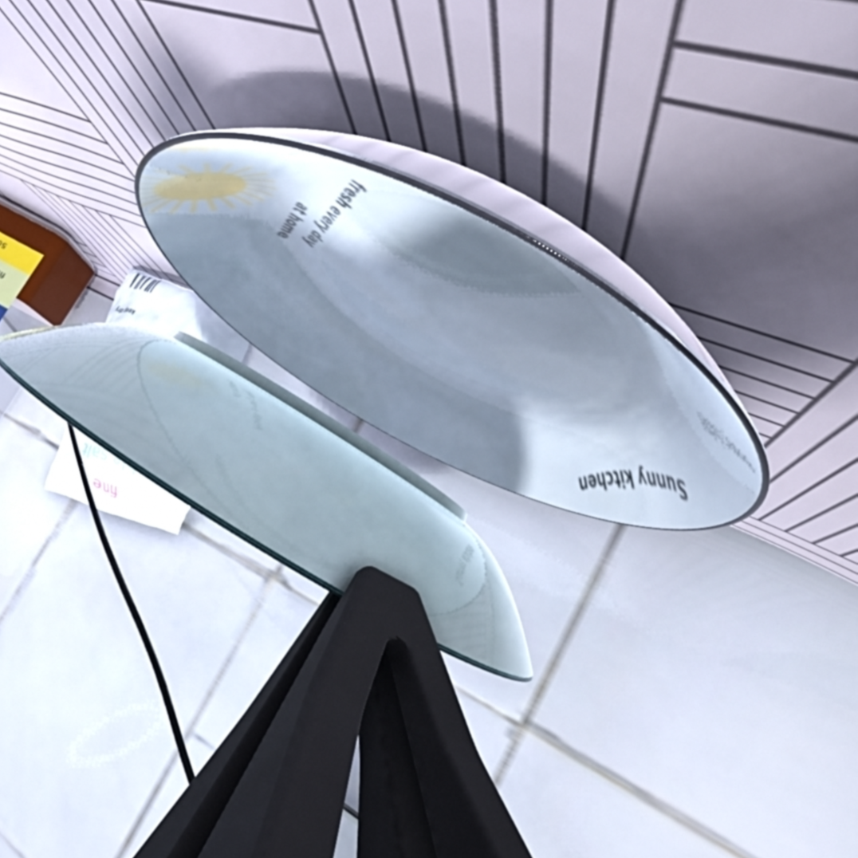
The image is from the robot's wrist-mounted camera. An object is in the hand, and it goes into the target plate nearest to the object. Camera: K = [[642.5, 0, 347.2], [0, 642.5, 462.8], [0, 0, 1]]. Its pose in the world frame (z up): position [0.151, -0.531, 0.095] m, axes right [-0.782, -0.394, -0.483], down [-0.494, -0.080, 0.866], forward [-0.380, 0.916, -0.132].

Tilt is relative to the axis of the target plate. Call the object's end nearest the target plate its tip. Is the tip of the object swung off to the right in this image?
Yes.
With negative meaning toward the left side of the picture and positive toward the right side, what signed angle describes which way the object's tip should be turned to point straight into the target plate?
-3°
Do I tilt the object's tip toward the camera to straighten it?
No.
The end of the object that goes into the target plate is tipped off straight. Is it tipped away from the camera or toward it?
toward
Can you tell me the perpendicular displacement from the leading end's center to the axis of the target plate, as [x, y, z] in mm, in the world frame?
[-10.2, -27.6, 0.0]
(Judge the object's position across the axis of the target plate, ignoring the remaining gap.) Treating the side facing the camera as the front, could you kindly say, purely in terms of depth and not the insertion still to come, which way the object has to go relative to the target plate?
Toward the front
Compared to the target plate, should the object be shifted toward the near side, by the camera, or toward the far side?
Toward the near side, 21.9 mm.
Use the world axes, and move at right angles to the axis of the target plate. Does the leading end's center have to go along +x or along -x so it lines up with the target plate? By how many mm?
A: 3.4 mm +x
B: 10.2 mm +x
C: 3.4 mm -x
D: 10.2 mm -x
D
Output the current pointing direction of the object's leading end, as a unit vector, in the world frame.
[-0.01, -0.12, -0.99]
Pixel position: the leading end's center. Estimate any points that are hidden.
(323, 426)
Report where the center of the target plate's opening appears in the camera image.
(418, 379)
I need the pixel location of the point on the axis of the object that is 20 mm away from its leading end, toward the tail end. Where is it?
(292, 475)
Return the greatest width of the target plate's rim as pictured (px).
687
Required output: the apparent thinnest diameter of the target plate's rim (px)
230
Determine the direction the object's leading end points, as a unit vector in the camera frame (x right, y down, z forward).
[0.53, -0.85, 0.02]
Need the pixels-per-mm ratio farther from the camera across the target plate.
1.0
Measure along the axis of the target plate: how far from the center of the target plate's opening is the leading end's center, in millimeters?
24.3 mm
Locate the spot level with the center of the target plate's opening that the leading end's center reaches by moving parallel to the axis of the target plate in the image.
(357, 366)
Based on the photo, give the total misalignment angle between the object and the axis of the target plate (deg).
7
